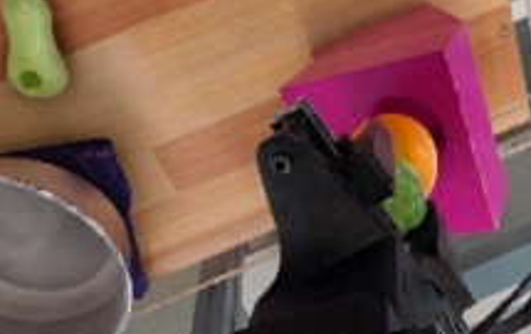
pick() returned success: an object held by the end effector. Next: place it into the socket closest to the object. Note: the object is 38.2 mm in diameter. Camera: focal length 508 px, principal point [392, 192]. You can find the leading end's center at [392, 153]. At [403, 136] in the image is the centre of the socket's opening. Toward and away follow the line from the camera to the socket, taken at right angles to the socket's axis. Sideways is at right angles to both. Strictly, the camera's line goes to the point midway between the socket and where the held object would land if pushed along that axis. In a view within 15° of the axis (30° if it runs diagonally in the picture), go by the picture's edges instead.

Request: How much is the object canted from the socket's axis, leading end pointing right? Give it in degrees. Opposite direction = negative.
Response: -11

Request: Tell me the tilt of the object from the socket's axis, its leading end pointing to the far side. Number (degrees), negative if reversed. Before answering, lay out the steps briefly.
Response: Leading end at [392, 153]
30 mm back along its center line: [388, 188]
If it were straight, that would be at [369, 192]
The difference has a component of 11.9 px to the near side
At about 2.01 px/mm, that's 11.9 / 2.01 = 5.9 mm
Its back end leans asin(5.9 / 30) = 11° that way, so its leading end points to the far side
Final answer: 11

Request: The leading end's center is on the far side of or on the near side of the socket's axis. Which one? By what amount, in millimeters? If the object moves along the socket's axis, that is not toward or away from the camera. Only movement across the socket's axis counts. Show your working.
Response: Leading end at [392, 153], socket at [403, 136]
Gap along the axis ≈ 15.0 mm
Pushed straight in, it lands at [402, 137]
Its miss has a component of 0.9 px to the far side
Scale that way ≈ 1.86 px/mm
Offset = 0.9 / 1.86 = 0.5 mm
Final answer: 0.5 mm to the far side

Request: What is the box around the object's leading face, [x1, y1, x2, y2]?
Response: [349, 112, 435, 191]

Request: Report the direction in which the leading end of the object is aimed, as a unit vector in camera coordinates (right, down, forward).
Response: [0.05, -0.50, 0.86]

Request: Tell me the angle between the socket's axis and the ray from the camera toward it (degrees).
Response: 33
